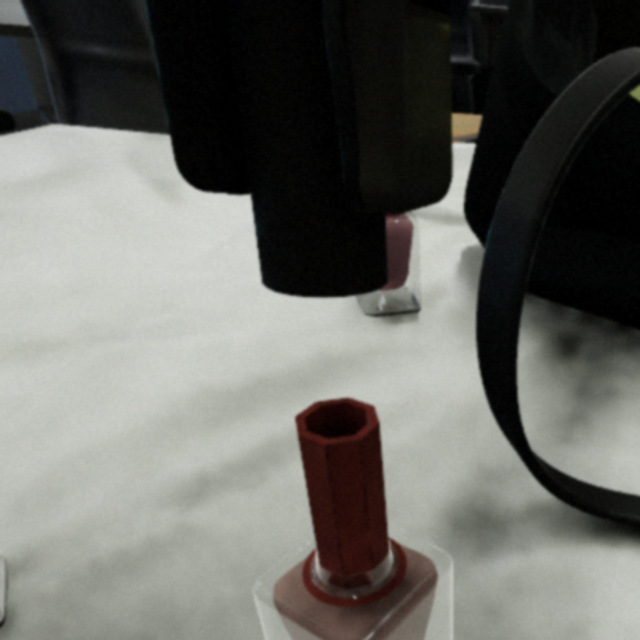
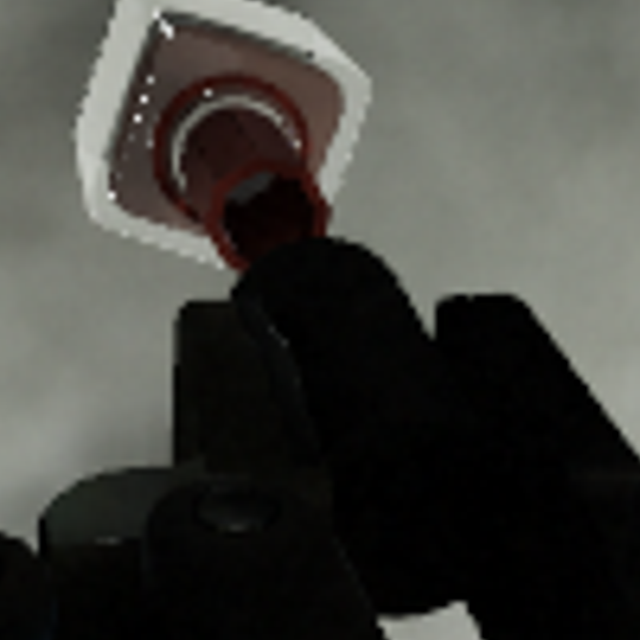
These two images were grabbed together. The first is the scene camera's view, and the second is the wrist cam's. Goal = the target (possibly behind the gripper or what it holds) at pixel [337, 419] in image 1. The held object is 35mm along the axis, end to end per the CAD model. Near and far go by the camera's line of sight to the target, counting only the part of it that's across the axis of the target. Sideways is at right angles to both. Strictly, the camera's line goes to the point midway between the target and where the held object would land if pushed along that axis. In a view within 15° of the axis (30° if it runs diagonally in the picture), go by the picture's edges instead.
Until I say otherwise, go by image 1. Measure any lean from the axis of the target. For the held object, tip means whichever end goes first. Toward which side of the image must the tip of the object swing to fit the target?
Right
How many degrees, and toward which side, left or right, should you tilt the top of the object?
2 degrees, left
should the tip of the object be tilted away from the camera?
yes
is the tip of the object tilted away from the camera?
no
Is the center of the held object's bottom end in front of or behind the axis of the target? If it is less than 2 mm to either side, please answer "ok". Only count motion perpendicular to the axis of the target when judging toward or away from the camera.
Behind
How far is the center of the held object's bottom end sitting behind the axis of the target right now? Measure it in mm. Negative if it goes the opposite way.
4.8
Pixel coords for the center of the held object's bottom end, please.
(326, 282)
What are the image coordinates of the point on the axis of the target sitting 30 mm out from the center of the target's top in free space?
(312, 219)
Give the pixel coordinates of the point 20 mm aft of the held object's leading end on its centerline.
(313, 122)
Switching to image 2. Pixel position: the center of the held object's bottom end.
(314, 322)
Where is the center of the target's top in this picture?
(268, 219)
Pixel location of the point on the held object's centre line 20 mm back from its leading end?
(361, 428)
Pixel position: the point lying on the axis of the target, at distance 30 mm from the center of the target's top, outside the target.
(316, 305)
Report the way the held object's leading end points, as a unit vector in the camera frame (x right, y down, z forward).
[-0.03, -0.31, 0.95]
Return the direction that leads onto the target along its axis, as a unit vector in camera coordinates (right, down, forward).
[0.01, -0.17, 0.99]
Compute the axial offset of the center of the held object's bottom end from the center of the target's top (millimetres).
19.9 mm
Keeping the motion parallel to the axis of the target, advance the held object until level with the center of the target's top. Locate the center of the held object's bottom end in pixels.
(283, 264)
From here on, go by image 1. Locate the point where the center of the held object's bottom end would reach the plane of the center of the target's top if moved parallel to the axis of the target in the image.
(340, 402)
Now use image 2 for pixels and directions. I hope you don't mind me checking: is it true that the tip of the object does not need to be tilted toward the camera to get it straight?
Yes
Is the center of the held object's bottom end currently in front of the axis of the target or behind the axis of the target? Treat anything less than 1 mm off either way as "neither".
Behind
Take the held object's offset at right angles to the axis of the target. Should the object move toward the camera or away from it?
toward
